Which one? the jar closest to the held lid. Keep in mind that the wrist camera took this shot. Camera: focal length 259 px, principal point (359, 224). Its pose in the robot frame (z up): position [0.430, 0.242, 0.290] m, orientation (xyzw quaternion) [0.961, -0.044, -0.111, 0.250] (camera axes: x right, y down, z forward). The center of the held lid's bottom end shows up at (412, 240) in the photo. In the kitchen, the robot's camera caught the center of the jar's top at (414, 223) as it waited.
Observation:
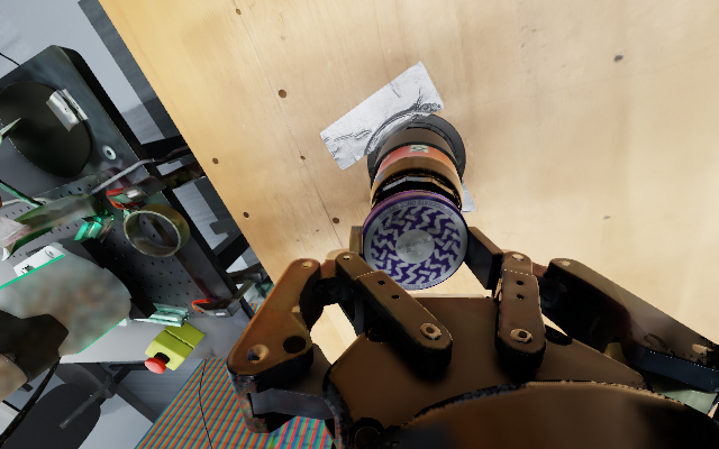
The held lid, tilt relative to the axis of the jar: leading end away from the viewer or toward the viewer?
away
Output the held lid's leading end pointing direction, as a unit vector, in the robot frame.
[-0.19, -0.07, -0.98]
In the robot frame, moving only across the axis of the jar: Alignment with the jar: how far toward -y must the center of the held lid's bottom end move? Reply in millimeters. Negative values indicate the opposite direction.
-5.6
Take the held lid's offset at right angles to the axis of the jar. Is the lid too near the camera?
No
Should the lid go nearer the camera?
Yes
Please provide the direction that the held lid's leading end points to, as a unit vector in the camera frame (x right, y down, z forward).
[0.01, -0.42, 0.91]
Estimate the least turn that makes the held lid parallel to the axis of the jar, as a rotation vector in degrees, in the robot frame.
[4, -11, 0]
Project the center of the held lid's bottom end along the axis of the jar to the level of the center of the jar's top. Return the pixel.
(412, 230)
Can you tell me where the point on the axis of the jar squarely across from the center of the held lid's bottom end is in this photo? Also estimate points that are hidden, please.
(414, 233)
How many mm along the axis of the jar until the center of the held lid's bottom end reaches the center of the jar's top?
12.9 mm
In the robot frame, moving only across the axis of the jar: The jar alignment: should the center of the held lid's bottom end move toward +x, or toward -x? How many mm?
1.4 mm +x
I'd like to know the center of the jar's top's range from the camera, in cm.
17.7 cm
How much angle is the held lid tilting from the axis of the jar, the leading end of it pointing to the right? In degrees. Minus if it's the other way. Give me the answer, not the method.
-11
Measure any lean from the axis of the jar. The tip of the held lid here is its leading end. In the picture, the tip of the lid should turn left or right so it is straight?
right
